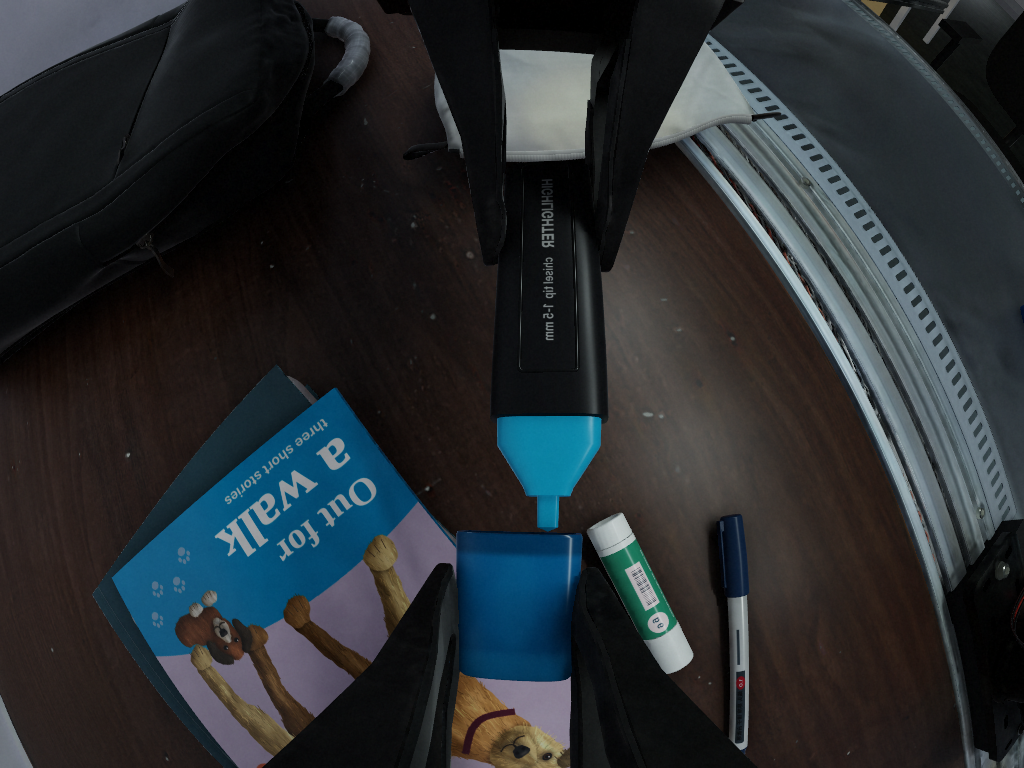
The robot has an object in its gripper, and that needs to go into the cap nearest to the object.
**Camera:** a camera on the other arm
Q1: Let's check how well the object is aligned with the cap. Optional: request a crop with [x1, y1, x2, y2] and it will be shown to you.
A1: [390, 320, 720, 650]
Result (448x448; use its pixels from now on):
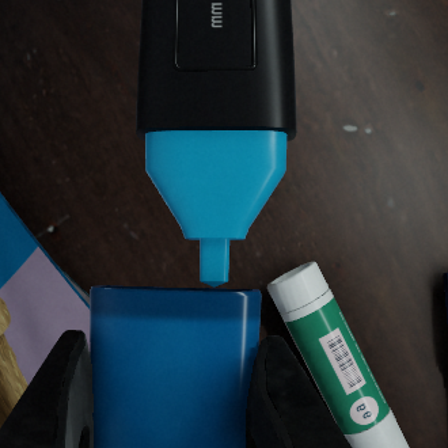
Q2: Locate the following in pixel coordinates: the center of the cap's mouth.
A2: [176, 289]
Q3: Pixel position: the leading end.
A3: [214, 287]
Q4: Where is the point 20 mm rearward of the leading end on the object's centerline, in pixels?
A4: [215, 167]
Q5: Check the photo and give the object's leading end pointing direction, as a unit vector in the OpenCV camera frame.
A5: [-0.03, 0.96, -0.28]
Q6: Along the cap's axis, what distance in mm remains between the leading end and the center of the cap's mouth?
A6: 0.3 mm
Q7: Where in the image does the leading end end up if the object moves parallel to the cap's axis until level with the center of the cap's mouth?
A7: [214, 289]
